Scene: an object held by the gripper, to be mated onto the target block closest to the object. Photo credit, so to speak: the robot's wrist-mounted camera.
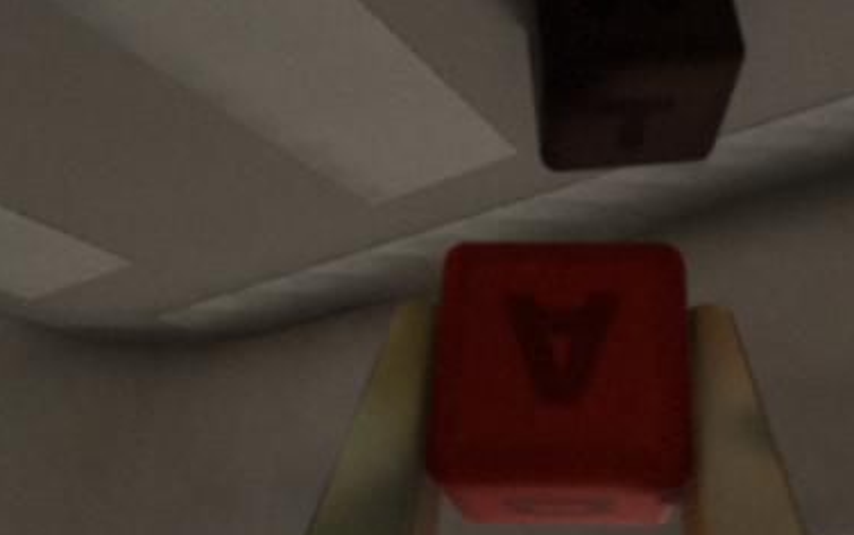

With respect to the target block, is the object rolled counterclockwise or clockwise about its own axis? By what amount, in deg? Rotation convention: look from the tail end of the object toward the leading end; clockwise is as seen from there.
Counterclockwise, 4 deg
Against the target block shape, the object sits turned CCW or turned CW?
CCW
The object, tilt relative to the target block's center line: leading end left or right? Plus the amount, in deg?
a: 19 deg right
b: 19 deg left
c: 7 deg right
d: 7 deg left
c
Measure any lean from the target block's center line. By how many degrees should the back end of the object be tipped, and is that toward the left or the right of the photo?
7°, toward the right.
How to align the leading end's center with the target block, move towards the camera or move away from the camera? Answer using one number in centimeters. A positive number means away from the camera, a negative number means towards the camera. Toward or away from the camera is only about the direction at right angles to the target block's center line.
0.59
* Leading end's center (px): (567, 285)
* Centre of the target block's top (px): (637, 123)
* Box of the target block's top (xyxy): [546, 59, 746, 177]
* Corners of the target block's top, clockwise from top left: (549, 72), (746, 59), (708, 165), (546, 177)
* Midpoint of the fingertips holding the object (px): (564, 330)
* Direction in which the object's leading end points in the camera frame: [0.02, -0.90, 0.44]
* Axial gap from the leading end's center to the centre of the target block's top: 3.17 cm
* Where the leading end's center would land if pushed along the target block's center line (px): (547, 118)
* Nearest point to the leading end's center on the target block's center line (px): (665, 285)
